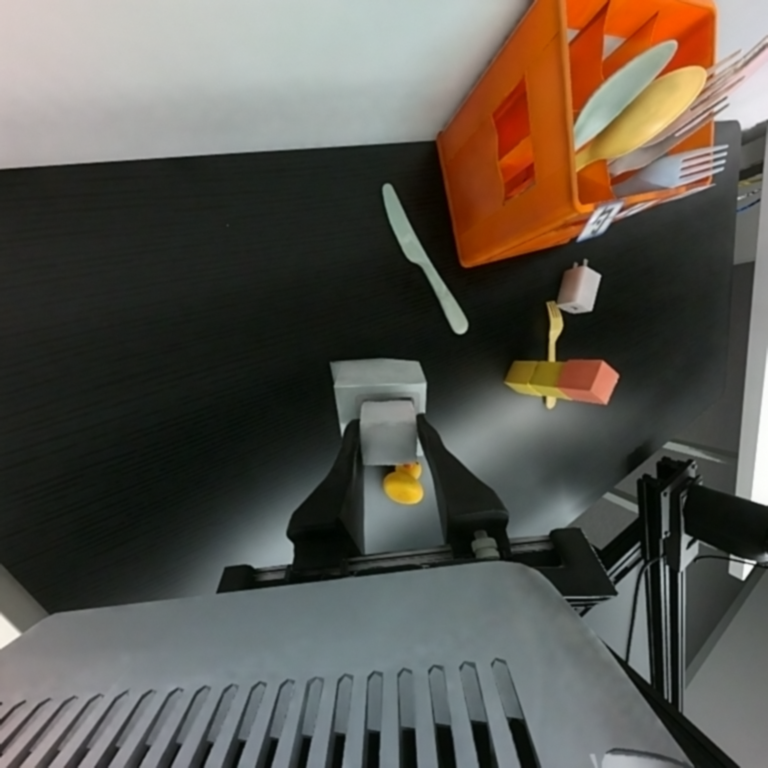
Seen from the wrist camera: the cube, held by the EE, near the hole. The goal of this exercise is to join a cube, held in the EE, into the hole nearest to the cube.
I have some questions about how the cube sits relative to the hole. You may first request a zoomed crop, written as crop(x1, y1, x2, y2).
crop(350, 350, 450, 450)
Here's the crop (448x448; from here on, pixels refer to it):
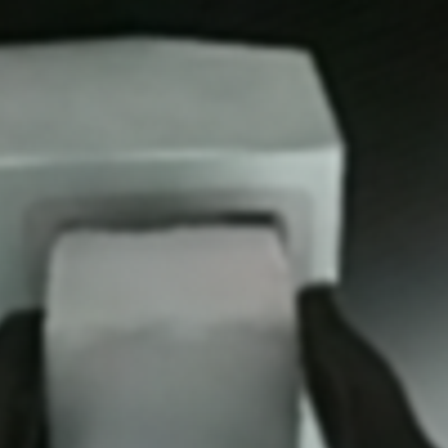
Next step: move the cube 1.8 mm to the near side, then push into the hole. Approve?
Not yet. That move goes the wrong way. Swing the cube's back end 7° to the far side, pivoting on its leading end. Shift the cube 1.8 mm to the far side. Then slide it straight in.
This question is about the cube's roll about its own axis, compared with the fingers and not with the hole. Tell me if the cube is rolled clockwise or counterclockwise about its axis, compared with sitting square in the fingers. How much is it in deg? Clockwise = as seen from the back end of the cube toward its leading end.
Clockwise, 7°
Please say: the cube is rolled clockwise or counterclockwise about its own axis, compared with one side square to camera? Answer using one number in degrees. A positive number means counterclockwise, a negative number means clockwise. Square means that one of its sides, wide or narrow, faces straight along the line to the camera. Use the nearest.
-1
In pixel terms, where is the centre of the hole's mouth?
[170, 310]
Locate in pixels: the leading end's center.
[166, 319]
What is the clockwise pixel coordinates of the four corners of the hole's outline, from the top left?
[45, 218], [287, 208], [284, 393], [64, 403]
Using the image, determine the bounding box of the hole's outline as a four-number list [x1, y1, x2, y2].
[45, 208, 287, 403]
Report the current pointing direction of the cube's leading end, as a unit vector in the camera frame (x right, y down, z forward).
[-0.01, -0.35, 0.94]
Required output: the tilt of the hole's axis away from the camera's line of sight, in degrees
36°
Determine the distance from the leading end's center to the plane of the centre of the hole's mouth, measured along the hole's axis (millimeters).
4.9 mm
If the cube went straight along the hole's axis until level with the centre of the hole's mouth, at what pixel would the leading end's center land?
[165, 301]
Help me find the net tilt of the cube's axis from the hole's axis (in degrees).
7°
